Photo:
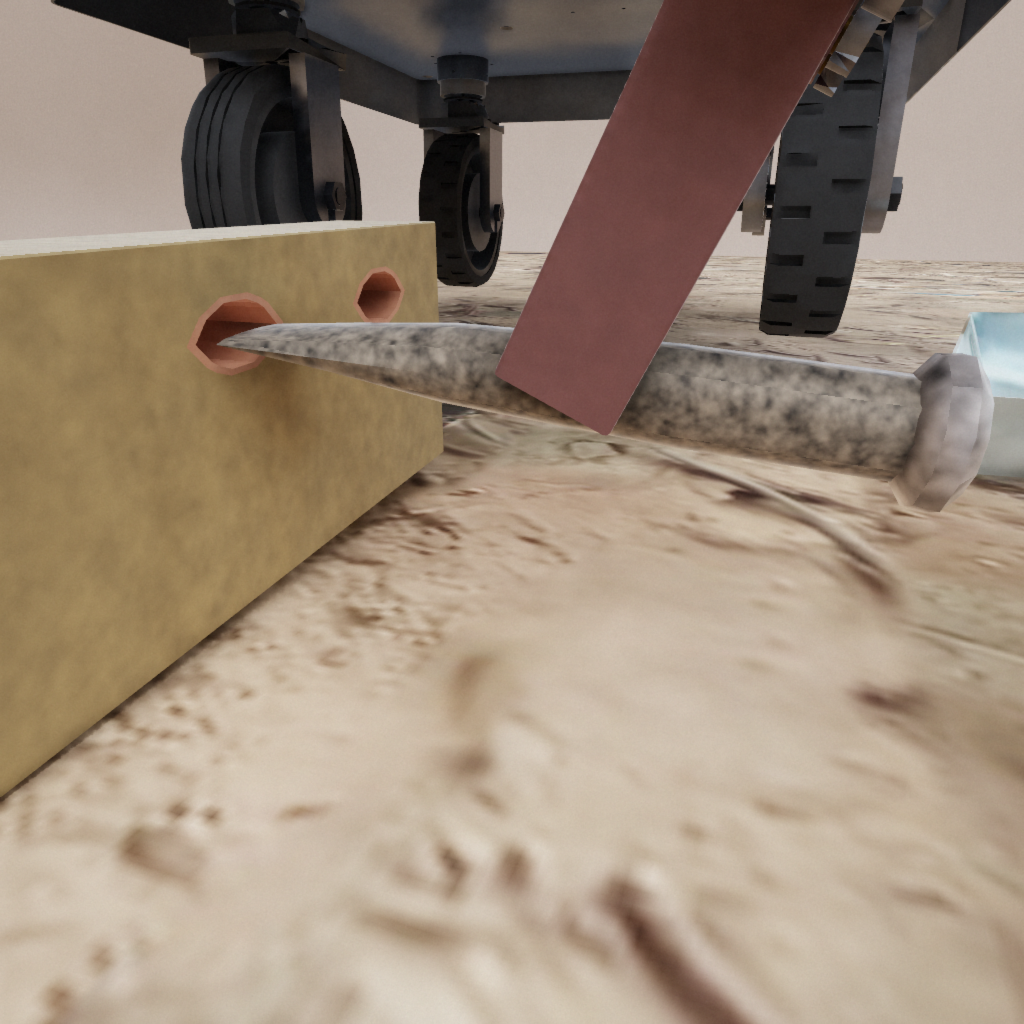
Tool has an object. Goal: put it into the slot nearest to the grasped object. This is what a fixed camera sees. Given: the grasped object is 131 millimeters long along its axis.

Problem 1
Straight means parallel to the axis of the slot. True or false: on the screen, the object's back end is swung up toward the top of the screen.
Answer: False
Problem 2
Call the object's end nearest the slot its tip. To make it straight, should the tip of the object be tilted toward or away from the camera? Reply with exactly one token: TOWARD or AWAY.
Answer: AWAY
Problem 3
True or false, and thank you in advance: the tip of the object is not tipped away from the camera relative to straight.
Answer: True
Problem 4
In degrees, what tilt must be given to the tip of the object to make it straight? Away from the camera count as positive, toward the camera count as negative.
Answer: +4°
